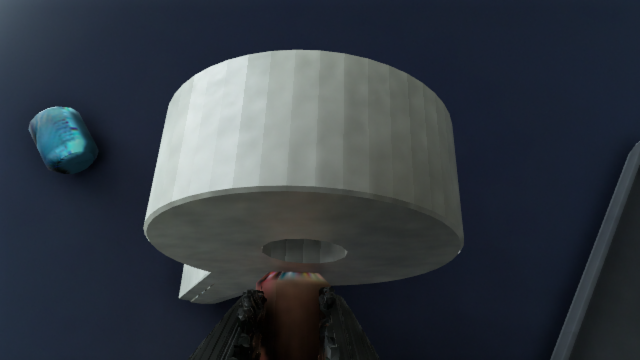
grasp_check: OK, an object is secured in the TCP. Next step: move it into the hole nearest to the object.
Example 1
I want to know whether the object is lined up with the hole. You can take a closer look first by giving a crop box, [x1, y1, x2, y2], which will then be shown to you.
[180, 190, 350, 360]
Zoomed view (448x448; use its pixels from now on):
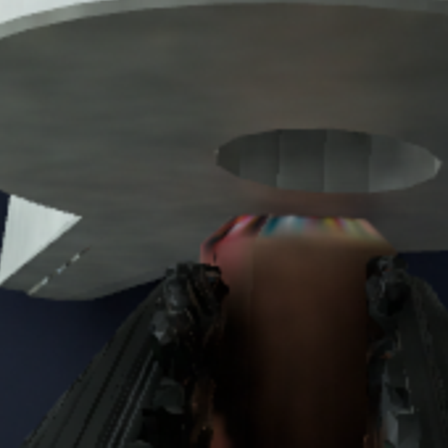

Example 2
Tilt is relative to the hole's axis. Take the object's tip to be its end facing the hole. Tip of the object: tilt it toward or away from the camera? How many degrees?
Away, 11°

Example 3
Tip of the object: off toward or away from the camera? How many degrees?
Toward, 11°

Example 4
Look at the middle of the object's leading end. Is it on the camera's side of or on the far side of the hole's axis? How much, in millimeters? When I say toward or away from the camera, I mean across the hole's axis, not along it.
9.0 mm to the far side
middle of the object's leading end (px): (300, 218)
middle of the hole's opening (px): (327, 163)
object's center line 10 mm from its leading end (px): (295, 344)
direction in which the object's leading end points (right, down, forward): [0.03, -0.97, 0.25]
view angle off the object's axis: 87 degrees
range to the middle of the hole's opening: 9.6 cm
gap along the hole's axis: 2.2 mm
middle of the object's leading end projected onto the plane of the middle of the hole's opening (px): (301, 192)
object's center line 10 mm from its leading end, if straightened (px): (293, 343)
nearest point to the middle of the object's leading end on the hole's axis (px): (326, 191)
